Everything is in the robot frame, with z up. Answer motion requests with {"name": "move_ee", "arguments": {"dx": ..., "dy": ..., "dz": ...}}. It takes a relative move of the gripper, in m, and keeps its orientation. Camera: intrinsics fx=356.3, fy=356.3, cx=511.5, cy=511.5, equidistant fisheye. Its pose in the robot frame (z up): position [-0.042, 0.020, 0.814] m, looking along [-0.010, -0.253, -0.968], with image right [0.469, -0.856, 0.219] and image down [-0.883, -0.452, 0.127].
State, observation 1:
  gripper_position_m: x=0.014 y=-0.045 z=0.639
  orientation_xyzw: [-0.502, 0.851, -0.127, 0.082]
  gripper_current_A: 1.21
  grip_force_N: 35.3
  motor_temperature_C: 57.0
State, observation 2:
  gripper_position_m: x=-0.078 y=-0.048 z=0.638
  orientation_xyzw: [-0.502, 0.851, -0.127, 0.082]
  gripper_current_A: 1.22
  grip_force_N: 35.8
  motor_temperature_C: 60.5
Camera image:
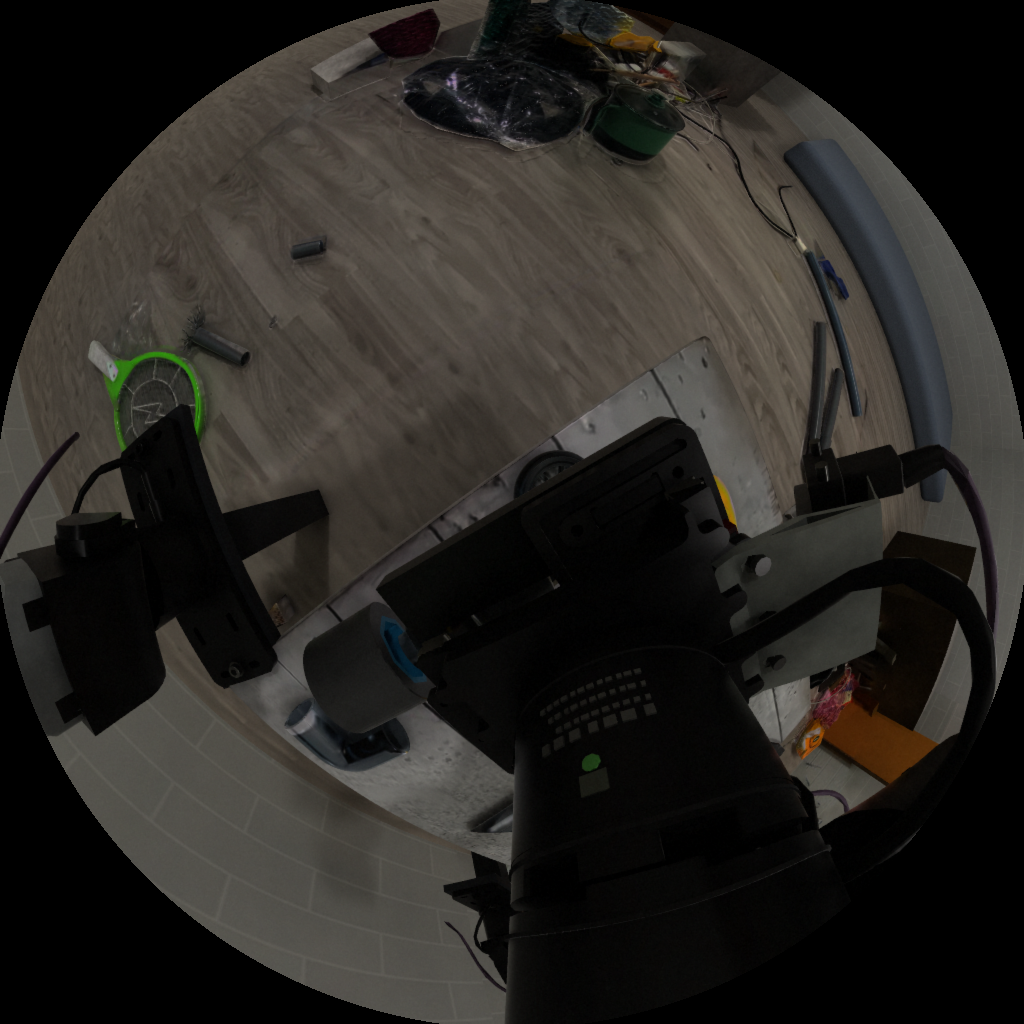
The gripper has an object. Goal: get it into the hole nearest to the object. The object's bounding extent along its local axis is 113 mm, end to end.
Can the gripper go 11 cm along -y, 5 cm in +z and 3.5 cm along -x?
{"name": "move_ee", "arguments": {"dx": -0.035, "dy": -0.110, "dz": 0.050}}
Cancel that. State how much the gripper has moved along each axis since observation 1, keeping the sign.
x=-0.092 y=-0.003 z=-0.001
